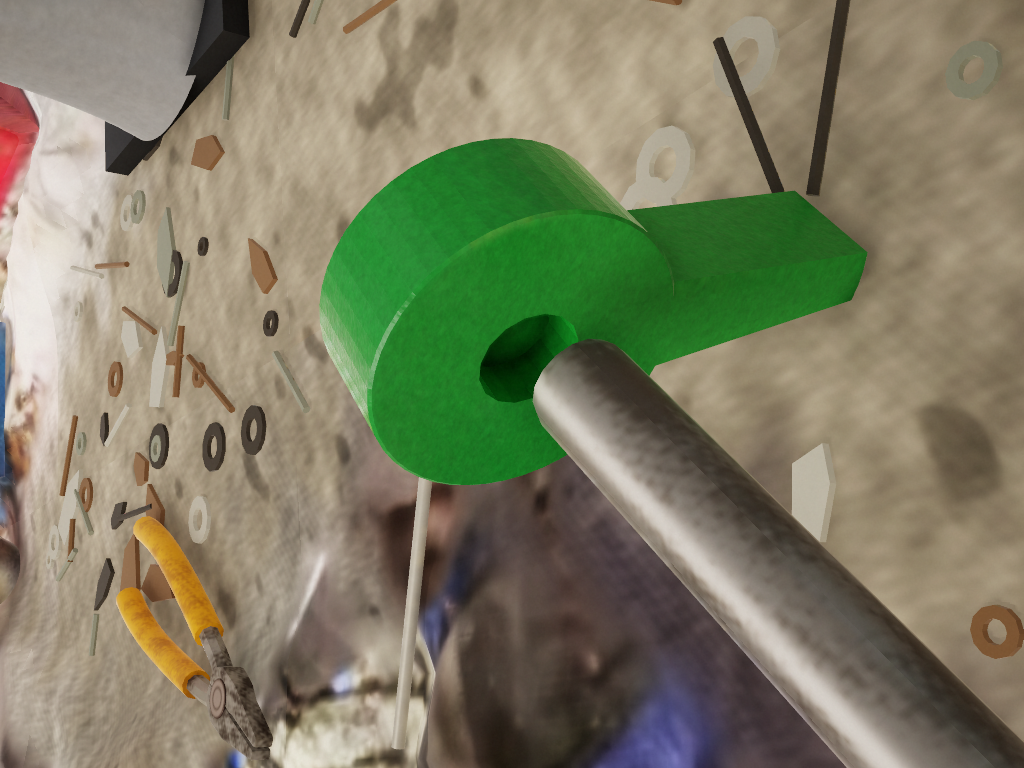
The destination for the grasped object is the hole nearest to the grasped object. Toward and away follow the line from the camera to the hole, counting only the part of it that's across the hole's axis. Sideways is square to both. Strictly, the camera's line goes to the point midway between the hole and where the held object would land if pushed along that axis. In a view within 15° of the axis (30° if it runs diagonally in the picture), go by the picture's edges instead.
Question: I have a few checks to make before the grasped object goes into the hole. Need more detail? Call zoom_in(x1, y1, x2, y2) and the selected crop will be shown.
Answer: zoom_in(290, 170, 850, 730)
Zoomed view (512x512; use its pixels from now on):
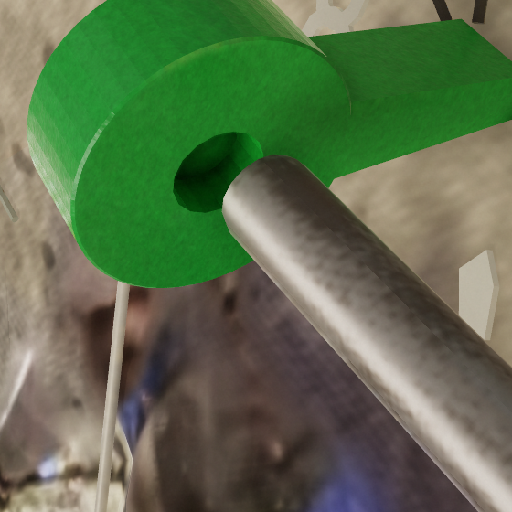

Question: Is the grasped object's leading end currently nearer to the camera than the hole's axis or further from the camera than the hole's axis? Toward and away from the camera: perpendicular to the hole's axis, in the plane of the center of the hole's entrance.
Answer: nearer

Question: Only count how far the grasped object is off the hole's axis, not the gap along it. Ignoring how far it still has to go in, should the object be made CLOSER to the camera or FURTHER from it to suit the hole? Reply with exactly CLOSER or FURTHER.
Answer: FURTHER

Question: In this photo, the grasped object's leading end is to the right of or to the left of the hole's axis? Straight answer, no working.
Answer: right

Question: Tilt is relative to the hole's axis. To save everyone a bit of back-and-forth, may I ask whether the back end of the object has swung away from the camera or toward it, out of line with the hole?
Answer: Away

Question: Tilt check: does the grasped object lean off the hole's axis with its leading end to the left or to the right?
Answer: left

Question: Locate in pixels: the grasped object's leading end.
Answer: (260, 191)

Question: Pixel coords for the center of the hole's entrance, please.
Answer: (218, 173)

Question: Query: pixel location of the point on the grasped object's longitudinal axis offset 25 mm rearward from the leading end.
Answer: (328, 262)

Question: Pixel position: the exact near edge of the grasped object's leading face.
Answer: (242, 167)

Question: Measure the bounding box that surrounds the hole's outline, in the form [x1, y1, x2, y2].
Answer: [173, 131, 262, 212]

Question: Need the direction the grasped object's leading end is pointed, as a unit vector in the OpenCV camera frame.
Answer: [-0.53, -0.59, 0.61]

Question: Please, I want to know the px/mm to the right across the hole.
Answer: 4.4

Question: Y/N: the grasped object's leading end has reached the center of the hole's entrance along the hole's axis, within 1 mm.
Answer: no

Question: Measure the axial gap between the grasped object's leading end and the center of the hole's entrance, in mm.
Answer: 13.6 mm

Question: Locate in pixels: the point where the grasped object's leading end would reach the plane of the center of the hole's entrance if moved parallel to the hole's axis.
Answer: (232, 155)

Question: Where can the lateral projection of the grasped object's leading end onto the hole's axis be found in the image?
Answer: (246, 210)
